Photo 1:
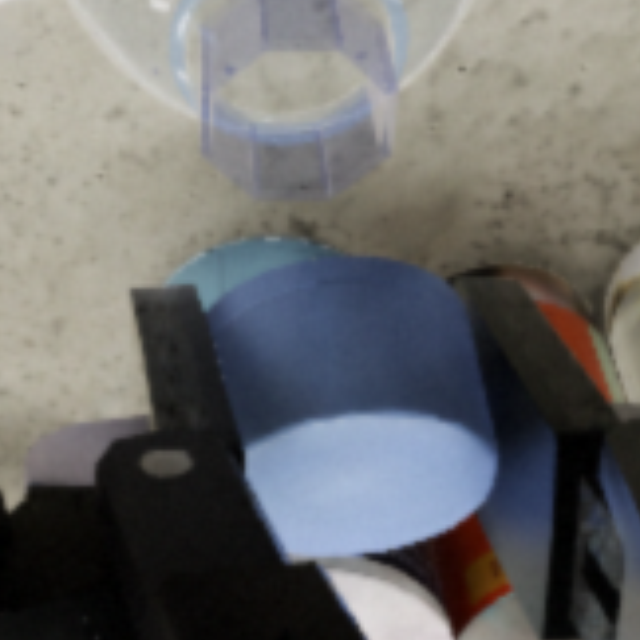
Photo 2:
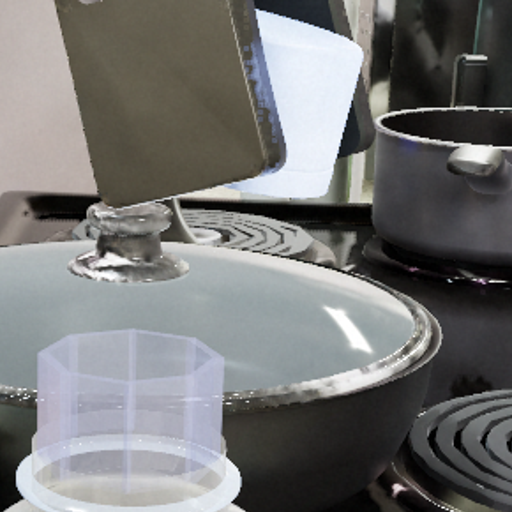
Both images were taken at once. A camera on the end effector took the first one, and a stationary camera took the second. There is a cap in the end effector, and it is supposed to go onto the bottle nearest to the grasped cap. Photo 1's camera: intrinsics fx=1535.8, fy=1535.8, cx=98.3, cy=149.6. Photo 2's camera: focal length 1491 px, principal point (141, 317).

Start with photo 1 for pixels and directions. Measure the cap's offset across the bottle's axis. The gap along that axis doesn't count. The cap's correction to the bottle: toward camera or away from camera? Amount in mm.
Toward camera, 10.1 mm.
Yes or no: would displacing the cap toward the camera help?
Yes
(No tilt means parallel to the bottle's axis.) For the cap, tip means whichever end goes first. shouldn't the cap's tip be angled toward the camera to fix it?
no
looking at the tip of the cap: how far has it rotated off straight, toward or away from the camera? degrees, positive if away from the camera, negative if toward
-13°
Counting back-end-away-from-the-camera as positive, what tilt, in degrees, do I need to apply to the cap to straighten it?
-13 degrees
